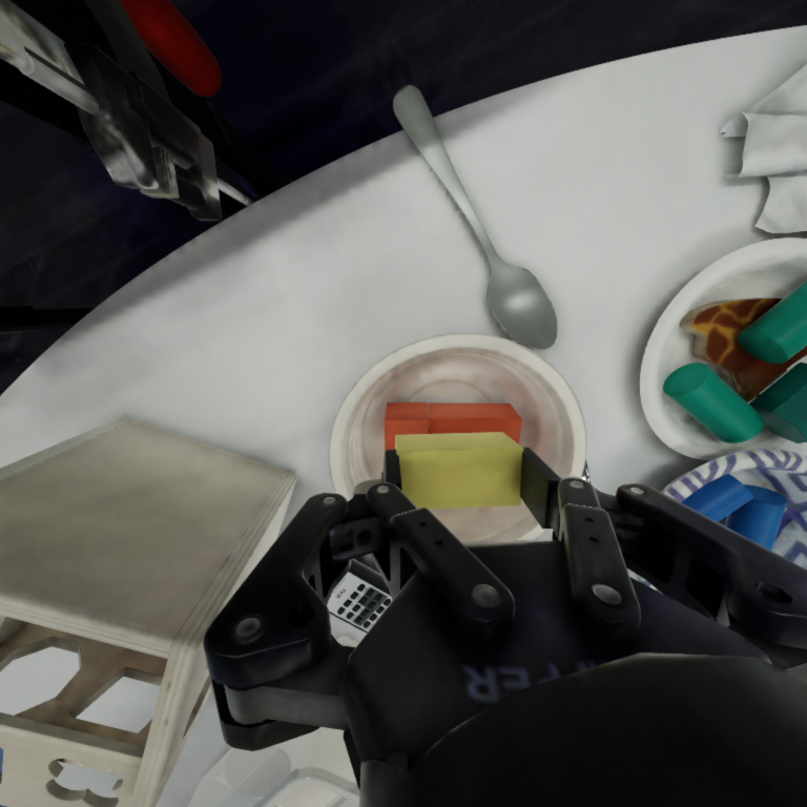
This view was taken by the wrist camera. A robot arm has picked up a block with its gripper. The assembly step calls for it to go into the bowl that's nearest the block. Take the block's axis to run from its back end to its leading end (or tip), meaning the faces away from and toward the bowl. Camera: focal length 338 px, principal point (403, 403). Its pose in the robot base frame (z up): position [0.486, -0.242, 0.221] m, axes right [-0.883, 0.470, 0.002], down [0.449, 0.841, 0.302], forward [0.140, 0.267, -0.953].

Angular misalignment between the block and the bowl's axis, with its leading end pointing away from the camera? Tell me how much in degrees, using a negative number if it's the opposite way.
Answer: 6
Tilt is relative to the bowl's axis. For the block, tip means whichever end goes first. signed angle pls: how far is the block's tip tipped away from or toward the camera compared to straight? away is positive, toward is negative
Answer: +6°
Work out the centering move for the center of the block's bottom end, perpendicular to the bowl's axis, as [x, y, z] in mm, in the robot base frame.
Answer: [-1.6, 12.6, 0.0]
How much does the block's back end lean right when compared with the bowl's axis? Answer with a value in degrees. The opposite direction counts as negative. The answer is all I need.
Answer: 5
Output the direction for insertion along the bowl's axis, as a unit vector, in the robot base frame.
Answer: [0.00, 0.00, -1.00]
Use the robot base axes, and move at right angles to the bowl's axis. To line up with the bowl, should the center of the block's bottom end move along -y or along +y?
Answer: +y
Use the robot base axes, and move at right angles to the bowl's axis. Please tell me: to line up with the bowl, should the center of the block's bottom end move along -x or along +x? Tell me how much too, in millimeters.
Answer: 2 mm -x
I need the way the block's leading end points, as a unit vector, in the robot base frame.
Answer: [0.10, 0.09, -0.99]
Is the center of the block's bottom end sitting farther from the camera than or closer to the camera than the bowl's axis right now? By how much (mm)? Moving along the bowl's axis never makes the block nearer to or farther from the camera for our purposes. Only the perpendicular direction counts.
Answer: 12 mm closer
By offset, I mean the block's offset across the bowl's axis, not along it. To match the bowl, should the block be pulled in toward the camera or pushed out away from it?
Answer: Pushed out
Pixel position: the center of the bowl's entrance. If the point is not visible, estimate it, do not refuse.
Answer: (457, 463)
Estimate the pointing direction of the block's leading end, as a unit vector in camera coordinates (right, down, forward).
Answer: [-0.05, -0.18, 0.98]
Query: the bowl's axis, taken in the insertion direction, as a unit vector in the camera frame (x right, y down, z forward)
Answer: [0.00, -0.30, 0.95]
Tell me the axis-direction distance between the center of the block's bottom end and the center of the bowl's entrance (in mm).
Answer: 14
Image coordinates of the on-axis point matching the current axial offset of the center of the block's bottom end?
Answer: (461, 475)
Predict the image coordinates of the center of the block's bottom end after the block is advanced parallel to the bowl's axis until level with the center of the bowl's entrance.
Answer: (445, 447)
